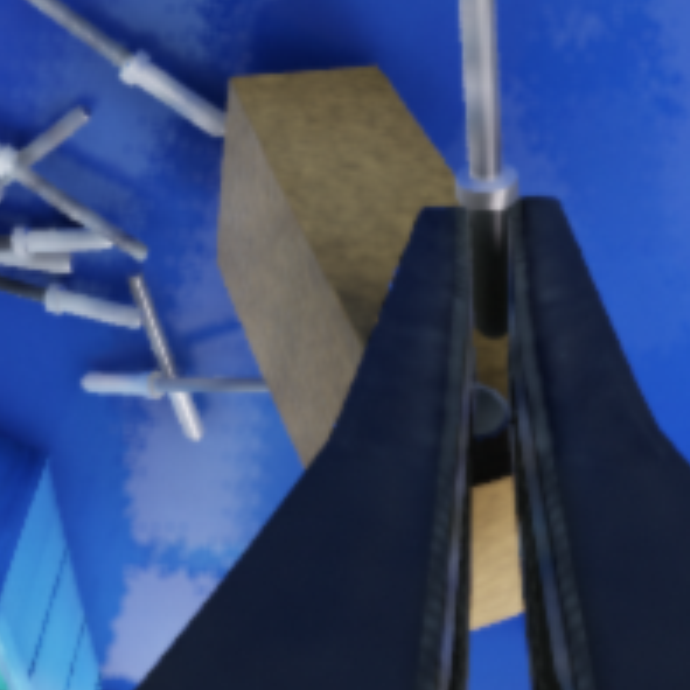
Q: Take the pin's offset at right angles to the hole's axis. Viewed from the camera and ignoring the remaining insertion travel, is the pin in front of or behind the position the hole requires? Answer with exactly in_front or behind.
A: behind

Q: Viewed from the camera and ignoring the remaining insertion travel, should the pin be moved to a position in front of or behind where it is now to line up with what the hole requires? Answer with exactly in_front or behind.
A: in_front

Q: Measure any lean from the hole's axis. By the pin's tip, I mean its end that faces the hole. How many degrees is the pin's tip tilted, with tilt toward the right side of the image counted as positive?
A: 14°

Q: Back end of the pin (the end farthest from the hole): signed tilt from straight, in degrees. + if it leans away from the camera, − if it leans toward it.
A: 5°

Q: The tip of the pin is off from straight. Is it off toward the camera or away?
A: toward

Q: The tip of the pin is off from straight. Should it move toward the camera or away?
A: away
